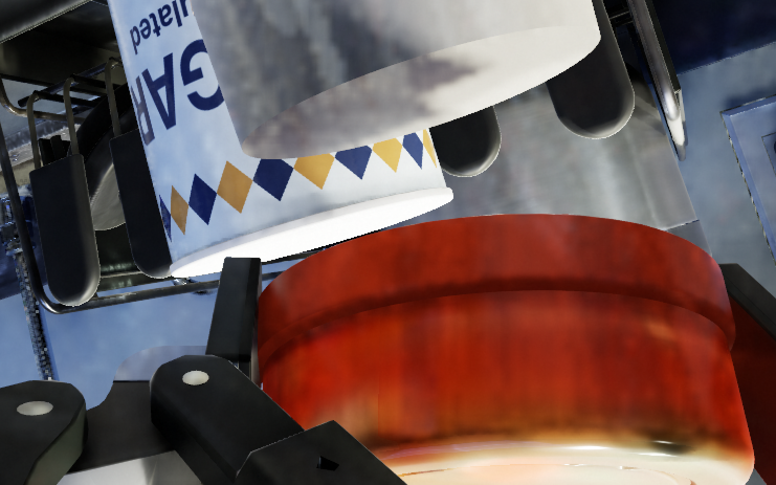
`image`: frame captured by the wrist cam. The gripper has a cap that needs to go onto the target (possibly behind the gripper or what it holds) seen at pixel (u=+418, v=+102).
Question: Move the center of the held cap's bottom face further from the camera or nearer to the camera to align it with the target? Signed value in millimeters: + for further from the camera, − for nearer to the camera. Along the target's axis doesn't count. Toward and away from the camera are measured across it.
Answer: -4.8

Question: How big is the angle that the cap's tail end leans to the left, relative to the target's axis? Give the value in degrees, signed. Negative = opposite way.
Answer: +10

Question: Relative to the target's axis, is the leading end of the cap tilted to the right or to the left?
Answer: Right

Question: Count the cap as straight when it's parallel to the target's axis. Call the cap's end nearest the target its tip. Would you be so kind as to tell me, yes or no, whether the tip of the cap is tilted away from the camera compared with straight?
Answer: Yes

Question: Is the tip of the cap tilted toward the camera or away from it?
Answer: away

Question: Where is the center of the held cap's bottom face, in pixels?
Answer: [479, 311]

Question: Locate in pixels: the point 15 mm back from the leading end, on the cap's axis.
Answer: [490, 400]

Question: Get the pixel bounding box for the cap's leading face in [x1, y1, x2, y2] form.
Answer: [254, 208, 721, 379]

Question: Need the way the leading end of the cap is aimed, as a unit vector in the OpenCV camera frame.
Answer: [-0.01, -0.86, 0.52]

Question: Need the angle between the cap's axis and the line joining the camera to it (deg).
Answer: 69

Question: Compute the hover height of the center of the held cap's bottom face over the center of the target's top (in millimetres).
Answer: 36.5

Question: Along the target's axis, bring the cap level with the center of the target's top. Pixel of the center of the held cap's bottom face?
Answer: [417, 108]
